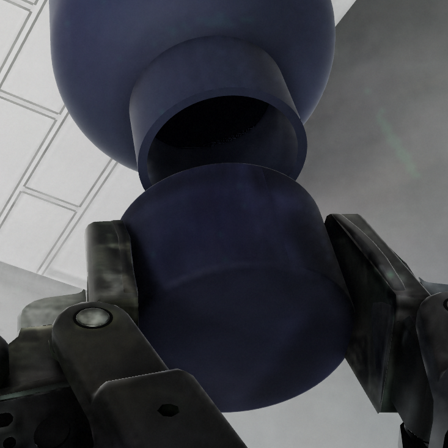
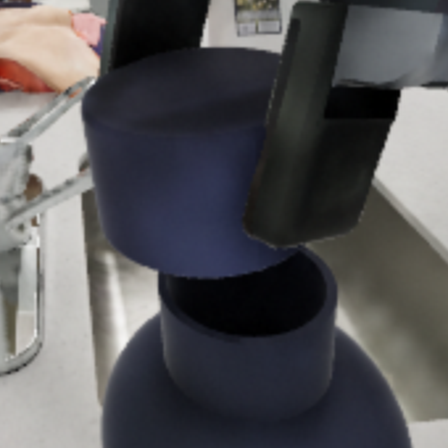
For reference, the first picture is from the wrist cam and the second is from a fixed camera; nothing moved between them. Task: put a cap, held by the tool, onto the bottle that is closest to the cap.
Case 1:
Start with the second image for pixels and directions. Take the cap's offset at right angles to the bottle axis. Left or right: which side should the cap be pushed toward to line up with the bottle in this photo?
right
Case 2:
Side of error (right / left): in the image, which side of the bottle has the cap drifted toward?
Left
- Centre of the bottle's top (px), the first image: (221, 159)
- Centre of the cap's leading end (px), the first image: (215, 241)
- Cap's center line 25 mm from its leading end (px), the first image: (236, 336)
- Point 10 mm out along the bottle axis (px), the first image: (230, 188)
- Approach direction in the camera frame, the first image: [-0.04, -0.65, 0.76]
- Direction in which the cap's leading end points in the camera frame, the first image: [-0.02, -0.67, 0.75]
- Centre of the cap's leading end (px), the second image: (204, 209)
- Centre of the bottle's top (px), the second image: (243, 279)
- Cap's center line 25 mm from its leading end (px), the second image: (195, 96)
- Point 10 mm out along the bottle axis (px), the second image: (242, 241)
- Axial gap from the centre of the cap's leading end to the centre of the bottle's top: 18.9 mm
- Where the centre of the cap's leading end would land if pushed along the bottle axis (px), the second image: (208, 283)
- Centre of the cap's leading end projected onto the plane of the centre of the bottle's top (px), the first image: (201, 183)
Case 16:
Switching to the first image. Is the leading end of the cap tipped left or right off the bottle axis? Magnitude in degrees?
Right, 1.1°
